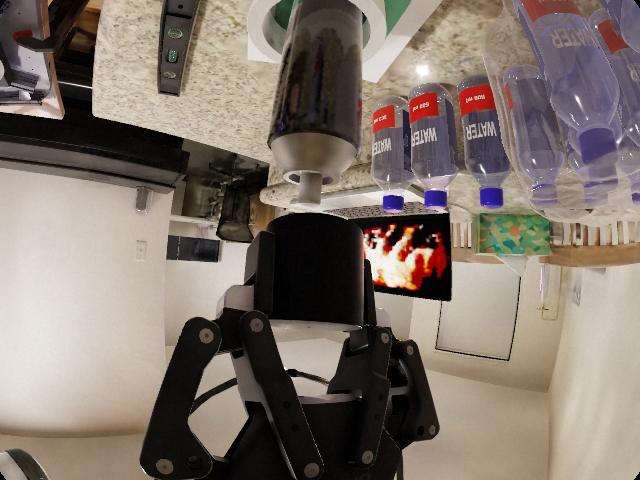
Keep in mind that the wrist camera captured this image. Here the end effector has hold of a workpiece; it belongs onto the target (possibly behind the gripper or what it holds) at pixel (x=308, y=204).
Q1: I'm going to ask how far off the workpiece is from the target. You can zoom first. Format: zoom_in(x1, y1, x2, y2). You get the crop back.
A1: zoom_in(220, 170, 370, 320)
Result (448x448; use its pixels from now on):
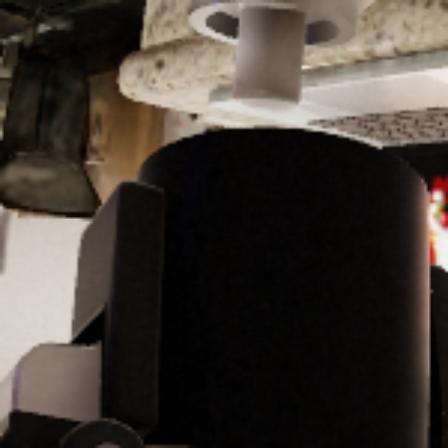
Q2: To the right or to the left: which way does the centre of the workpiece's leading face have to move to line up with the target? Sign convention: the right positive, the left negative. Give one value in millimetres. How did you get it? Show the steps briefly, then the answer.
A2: Leading end at [281, 197], target at [265, 104]
Gap along the axis ≈ 15.8 mm
Pushed straight on, it lands at [288, 109]
Its miss has a component of 23.4 px to the right
Scale that way ≈ 5.68 px/mm
Offset = 23.4 / 5.68 = 4.1 mm
So: -4.1
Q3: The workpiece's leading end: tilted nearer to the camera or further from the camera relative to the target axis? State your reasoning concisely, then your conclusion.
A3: If it were straight, the workpiece would be seen about 85° from end-on
It's seen about 66° from end-on
Its tail end leans 85 - 66 = 19° nearer to the camera, so its leading end points further from the camera
So: further
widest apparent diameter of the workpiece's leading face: 292 px
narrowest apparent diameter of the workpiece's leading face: 122 px
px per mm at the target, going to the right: 5.7
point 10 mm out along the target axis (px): [260, 160]
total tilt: 20°
